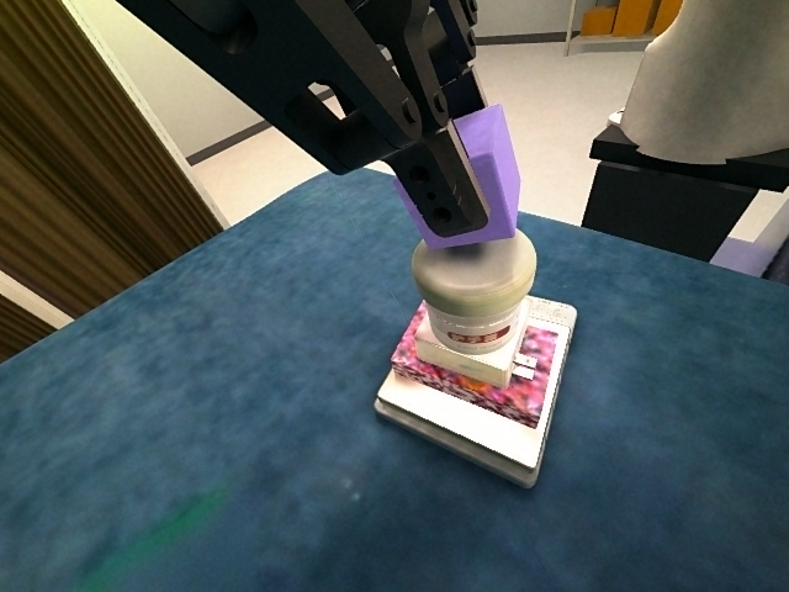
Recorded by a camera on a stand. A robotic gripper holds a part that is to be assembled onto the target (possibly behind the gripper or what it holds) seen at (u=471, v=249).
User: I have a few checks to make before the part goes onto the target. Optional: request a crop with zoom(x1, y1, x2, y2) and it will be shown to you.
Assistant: zoom(350, 130, 580, 360)
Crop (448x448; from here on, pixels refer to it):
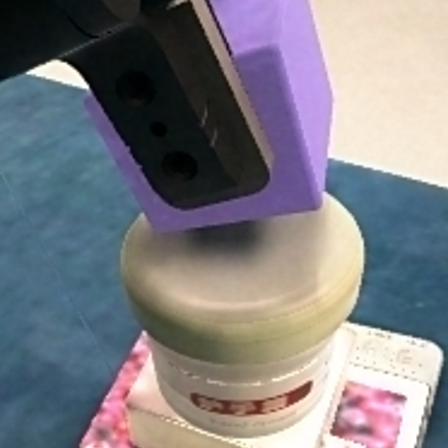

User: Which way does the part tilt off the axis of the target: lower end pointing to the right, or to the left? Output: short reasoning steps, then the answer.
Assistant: Lower end at (245, 168)
10 mm back along its center line: (231, 131)
If it were straight, that would be at (244, 128)
The difference has a component of 12.7 px to the left
At about 4.82 px/mm, that's 12.7 / 4.82 = 2.6 mm
Its top leans asin(2.6 / 10) = 15° that way, so its lower end points to the right
Answer: right

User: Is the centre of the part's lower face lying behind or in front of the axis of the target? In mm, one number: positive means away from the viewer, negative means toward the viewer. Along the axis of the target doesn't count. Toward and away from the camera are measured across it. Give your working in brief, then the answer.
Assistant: Lower end at (245, 168), target at (236, 232)
Gap along the axis ≈ 10.5 mm
Pushed straight on, it lands at (245, 205)
Its miss has a component of 26.5 px away from the viewer
Scale that way ≈ 2.71 px/mm
Offset = 26.5 / 2.71 = 9.8 mm
Answer: 9.8

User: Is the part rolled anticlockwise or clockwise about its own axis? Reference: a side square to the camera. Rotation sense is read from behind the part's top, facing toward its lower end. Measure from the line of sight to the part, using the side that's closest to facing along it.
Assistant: clockwise

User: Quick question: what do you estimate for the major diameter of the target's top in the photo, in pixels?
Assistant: 223

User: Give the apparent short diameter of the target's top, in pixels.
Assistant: 140

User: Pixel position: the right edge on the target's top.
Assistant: (352, 226)

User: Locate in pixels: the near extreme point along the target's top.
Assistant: (237, 311)

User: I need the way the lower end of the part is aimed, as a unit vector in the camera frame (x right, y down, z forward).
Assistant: [0.45, 0.63, 0.64]

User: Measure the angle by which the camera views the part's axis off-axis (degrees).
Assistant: 56

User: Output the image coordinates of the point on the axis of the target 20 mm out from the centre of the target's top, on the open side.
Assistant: (234, 157)
